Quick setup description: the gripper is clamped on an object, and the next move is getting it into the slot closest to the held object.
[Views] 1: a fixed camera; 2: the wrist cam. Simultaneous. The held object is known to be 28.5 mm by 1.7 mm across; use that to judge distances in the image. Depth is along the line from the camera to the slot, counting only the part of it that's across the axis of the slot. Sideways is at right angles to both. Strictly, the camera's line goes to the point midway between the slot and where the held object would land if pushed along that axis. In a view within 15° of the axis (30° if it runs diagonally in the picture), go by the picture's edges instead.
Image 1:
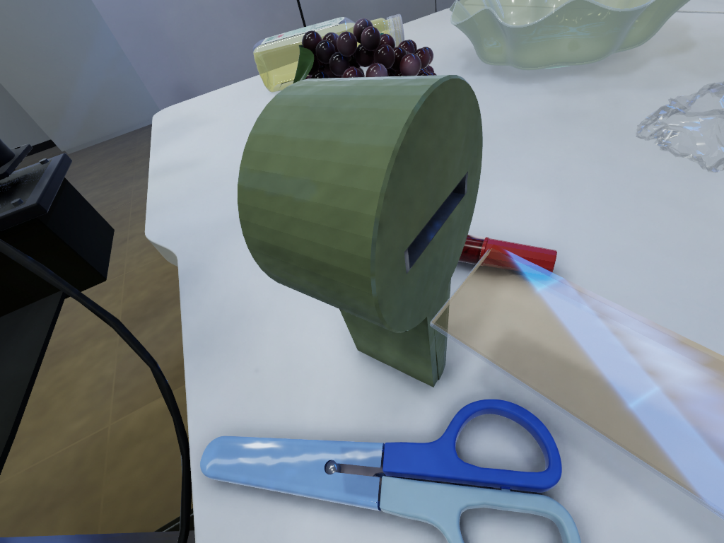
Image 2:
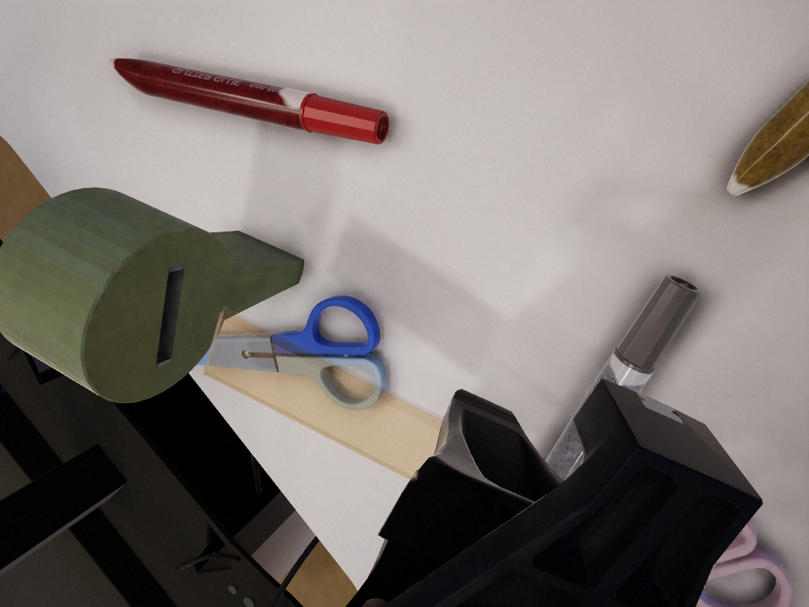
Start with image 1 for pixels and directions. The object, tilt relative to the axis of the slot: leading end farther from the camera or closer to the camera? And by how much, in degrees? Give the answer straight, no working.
closer, 2°

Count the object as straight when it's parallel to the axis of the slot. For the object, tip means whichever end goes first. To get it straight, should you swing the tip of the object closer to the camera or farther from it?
farther

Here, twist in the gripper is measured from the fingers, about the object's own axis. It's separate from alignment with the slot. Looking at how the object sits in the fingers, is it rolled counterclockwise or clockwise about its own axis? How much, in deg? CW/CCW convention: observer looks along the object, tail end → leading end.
counterclockwise, 4°

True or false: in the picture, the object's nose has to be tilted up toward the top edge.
False

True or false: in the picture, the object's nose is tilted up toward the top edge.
True

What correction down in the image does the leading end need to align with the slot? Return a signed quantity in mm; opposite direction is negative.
-13

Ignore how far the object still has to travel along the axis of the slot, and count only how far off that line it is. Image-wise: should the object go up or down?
Up

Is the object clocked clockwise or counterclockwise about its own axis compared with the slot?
counterclockwise

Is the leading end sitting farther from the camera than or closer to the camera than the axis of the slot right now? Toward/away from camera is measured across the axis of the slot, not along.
farther

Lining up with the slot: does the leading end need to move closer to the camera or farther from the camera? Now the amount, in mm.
closer, 1 mm
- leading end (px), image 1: [463, 281]
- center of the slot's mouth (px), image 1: [440, 217]
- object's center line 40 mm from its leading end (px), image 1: [656, 390]
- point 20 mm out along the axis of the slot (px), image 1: [528, 236]
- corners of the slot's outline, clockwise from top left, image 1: [465, 174], [464, 194], [409, 269], [407, 248]
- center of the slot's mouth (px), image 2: [169, 317]
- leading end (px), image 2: [213, 341]
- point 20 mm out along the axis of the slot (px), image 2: [219, 343]
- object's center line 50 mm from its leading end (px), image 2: [345, 408]
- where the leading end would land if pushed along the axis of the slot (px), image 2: [191, 329]
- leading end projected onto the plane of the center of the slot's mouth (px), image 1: [427, 270]
